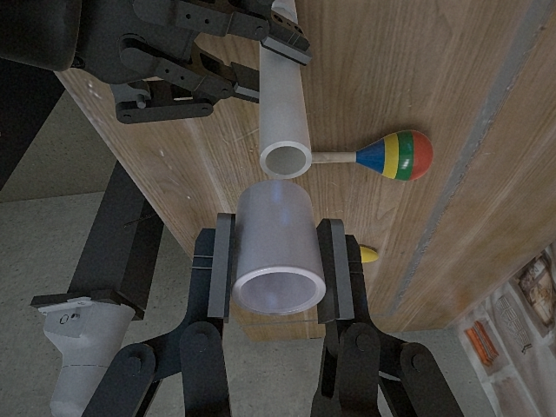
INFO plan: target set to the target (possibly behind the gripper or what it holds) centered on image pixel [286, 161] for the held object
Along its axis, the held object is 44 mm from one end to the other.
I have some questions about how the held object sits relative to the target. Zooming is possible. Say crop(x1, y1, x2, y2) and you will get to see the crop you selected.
crop(160, 100, 410, 350)
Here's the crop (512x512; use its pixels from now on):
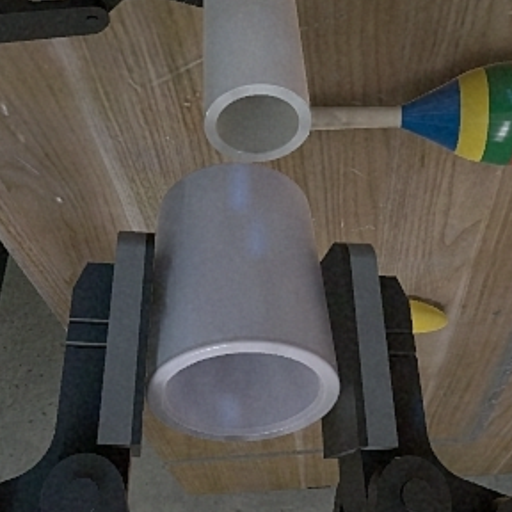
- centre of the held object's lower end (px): [234, 219]
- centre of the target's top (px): [258, 126]
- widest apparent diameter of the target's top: 109 px
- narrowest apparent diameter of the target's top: 77 px
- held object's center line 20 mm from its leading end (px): [237, 290]
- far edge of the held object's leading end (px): [238, 268]
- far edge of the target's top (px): [259, 162]
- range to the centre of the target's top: 16.0 cm
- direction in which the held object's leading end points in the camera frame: [-0.05, -0.71, 0.70]
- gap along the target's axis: 28.0 mm
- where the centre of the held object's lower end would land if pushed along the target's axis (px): [230, 129]
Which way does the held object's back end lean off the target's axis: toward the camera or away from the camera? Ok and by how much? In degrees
toward, 8°
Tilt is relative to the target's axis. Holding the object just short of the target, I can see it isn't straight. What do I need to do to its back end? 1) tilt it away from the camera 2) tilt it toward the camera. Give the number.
1
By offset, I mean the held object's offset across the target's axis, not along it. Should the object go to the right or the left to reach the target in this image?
The right
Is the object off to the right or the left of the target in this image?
The left
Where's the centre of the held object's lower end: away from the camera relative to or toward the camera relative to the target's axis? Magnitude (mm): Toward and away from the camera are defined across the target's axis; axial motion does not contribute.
away, 0.4 mm
